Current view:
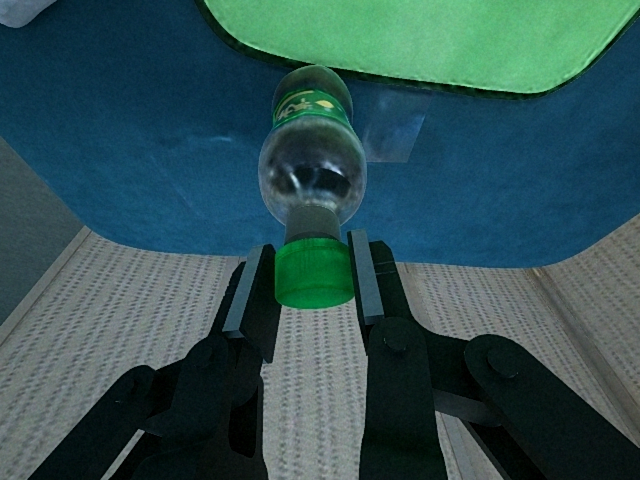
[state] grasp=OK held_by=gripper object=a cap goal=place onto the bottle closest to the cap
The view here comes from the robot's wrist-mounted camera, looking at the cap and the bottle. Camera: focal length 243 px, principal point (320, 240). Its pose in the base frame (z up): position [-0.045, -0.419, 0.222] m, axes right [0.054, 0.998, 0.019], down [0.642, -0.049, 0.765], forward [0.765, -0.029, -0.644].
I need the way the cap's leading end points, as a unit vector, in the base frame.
[-0.18, -0.03, -0.98]
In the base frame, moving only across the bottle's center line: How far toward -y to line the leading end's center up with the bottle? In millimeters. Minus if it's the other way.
+1
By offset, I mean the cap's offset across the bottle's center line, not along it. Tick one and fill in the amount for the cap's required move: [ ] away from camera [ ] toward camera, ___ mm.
Away from camera, 5 mm
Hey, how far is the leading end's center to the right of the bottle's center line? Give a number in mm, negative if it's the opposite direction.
0
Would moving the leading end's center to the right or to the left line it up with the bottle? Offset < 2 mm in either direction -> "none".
none
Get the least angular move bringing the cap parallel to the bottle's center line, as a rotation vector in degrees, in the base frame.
[2, -11, 0]
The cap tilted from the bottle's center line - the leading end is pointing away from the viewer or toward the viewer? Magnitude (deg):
Toward, 10°
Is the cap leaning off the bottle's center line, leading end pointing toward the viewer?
Yes
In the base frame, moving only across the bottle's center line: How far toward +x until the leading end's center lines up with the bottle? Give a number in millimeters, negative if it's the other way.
+5
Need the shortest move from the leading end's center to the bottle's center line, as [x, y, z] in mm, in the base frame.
[5.4, -0.7, 0.0]
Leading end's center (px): (313, 256)
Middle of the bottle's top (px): (312, 251)
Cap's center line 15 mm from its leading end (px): (315, 292)
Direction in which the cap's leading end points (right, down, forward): [-0.06, -0.87, 0.49]
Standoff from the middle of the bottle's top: 7 mm
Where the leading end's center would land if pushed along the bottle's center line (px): (313, 243)
